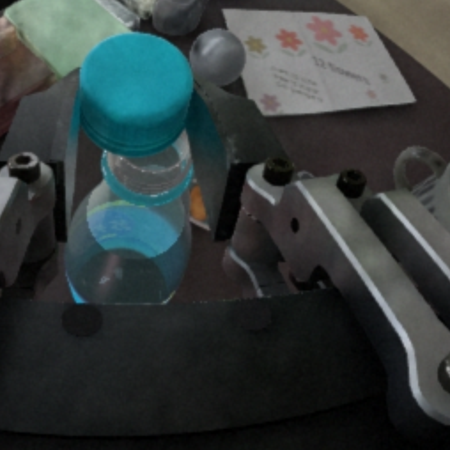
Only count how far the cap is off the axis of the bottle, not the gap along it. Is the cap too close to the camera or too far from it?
Too far
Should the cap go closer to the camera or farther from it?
Closer
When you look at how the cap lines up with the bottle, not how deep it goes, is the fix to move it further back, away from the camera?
No
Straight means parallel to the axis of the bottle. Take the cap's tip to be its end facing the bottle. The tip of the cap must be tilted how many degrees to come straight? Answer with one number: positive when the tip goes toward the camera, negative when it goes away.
+3°
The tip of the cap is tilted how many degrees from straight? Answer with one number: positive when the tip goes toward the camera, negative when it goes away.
-3°
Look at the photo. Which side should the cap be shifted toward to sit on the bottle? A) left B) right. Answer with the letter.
B
